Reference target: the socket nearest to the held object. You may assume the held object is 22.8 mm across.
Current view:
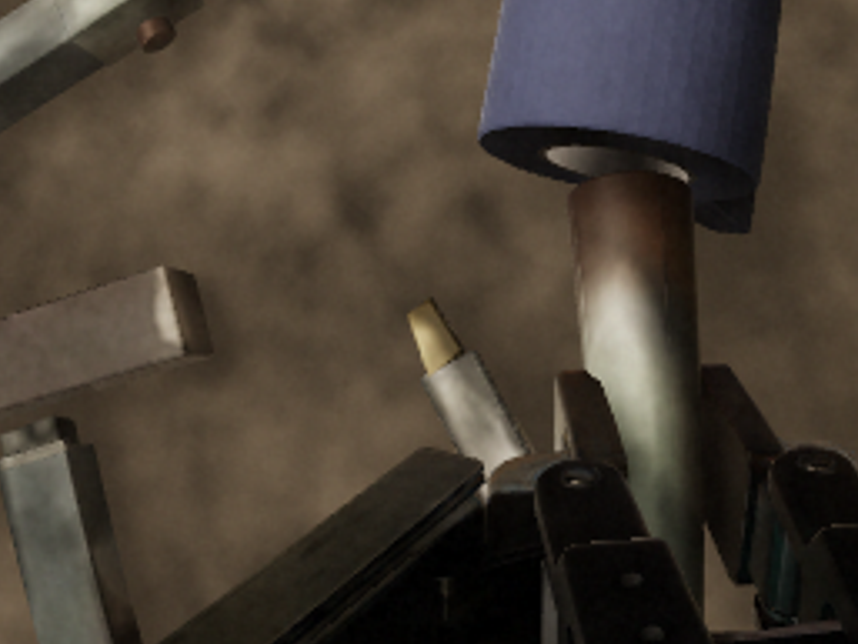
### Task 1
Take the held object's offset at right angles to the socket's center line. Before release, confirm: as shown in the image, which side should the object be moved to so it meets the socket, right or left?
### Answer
Left
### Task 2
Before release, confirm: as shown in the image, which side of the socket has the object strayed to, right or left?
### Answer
Right
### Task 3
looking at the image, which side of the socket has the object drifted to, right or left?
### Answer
right
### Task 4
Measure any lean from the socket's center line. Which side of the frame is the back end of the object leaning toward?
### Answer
Right
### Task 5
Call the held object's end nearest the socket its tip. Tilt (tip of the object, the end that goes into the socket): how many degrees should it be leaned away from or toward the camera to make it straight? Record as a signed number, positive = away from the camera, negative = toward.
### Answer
-14°
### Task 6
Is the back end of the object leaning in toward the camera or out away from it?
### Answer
toward
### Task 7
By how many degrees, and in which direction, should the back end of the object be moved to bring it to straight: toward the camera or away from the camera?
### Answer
14°, away from the camera
